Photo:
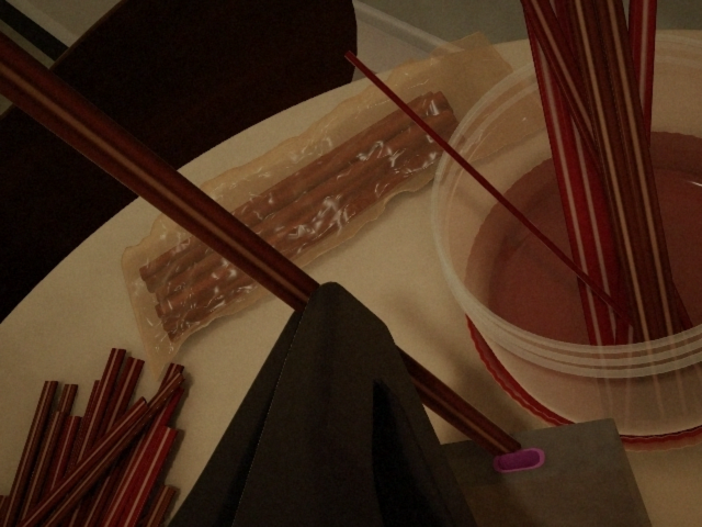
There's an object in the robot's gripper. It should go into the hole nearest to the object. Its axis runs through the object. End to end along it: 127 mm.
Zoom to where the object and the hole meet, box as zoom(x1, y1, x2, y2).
zoom(380, 320, 570, 510)
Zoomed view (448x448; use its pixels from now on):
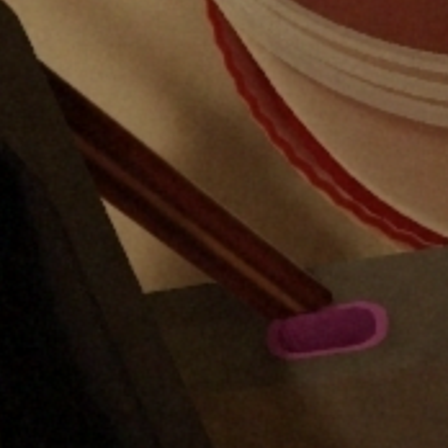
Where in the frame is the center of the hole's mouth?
(326, 330)
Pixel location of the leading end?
(297, 304)
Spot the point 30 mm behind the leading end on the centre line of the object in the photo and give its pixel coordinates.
(101, 155)
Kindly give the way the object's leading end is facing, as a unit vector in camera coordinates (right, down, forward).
[0.58, 0.49, 0.65]
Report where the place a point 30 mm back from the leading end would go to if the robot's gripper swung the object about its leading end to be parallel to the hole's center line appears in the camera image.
(174, 67)
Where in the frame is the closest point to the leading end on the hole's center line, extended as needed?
(322, 321)
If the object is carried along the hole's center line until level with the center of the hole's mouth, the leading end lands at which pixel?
(301, 312)
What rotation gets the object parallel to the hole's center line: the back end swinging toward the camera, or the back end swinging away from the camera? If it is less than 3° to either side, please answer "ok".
away
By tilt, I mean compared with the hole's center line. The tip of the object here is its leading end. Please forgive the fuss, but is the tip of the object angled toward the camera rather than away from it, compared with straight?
No
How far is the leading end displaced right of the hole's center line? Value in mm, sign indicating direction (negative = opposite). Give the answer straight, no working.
-1
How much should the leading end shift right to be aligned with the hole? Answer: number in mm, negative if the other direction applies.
1
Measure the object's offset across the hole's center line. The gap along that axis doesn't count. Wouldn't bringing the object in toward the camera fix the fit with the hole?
Yes
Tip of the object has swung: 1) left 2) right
2
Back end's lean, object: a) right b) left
b
